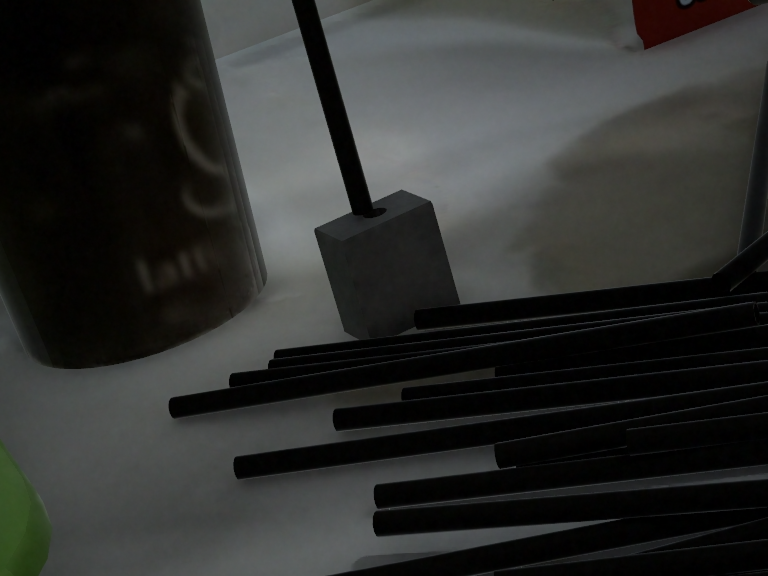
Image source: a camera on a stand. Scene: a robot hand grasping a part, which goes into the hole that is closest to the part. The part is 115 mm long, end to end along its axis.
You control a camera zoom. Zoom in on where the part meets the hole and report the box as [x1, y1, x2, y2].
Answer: [280, 110, 460, 290]
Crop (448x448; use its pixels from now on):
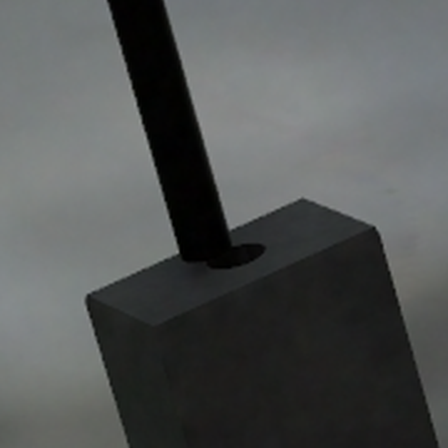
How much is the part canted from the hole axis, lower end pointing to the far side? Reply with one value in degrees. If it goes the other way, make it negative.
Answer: +0.8
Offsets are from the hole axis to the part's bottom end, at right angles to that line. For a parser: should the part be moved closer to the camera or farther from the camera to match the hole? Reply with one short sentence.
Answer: It should be moved closer to the camera.
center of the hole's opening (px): [235, 256]
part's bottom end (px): [207, 251]
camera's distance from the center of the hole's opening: 44.1 cm
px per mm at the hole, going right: 12.7
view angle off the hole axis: 70.1 deg
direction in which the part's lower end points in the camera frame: [0.25, 0.89, 0.38]
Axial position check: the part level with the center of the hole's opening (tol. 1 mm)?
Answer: yes
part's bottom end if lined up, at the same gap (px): [234, 250]
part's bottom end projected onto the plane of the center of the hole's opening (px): [208, 257]
